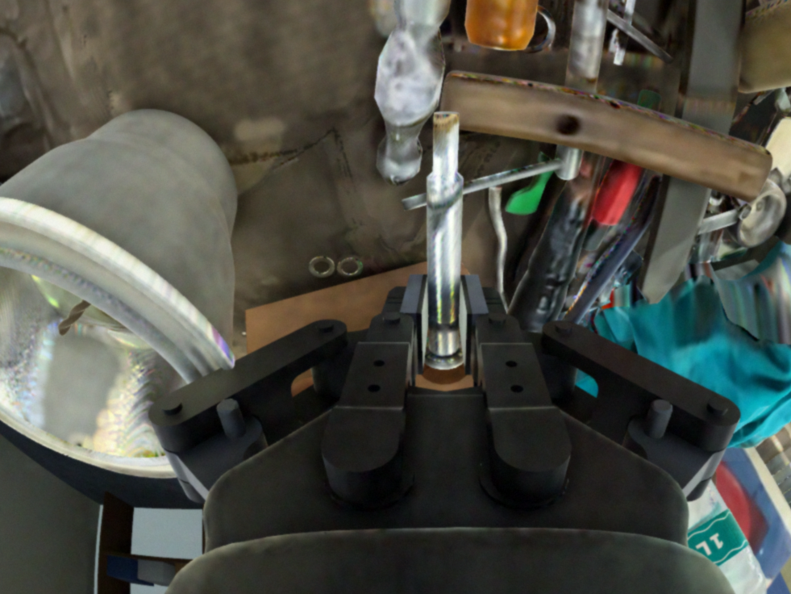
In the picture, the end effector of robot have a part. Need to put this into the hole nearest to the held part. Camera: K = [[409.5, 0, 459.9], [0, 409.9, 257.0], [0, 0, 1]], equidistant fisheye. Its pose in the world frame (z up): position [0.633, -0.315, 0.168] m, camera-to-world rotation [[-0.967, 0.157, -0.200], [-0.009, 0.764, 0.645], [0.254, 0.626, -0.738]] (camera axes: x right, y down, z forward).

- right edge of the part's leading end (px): [467, 354]
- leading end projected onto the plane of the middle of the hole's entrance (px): [443, 360]
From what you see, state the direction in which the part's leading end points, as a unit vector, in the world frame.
[0.07, 0.98, 0.21]
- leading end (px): [443, 355]
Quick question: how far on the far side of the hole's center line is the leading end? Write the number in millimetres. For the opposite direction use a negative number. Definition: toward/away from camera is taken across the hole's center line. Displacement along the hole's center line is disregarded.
0
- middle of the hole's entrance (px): [444, 360]
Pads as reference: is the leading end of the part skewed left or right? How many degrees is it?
0 deg
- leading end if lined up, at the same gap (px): [443, 355]
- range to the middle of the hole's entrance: 17.5 cm
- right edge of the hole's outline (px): [472, 359]
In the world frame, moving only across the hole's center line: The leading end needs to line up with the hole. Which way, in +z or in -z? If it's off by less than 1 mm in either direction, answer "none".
none
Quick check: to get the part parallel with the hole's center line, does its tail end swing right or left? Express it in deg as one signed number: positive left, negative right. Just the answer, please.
2
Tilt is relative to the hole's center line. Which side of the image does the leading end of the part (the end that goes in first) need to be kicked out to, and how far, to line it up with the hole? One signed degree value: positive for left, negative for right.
-2°
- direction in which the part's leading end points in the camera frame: [-0.03, 0.89, 0.46]
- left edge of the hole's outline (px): [415, 361]
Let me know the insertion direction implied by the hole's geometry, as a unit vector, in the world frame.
[0.00, 1.00, 0.00]
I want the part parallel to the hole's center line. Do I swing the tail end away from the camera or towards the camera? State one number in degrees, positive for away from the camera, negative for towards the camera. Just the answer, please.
-13
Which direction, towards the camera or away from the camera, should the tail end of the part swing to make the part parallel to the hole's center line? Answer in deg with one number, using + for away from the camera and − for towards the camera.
-13
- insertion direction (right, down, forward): [-0.01, 0.76, 0.65]
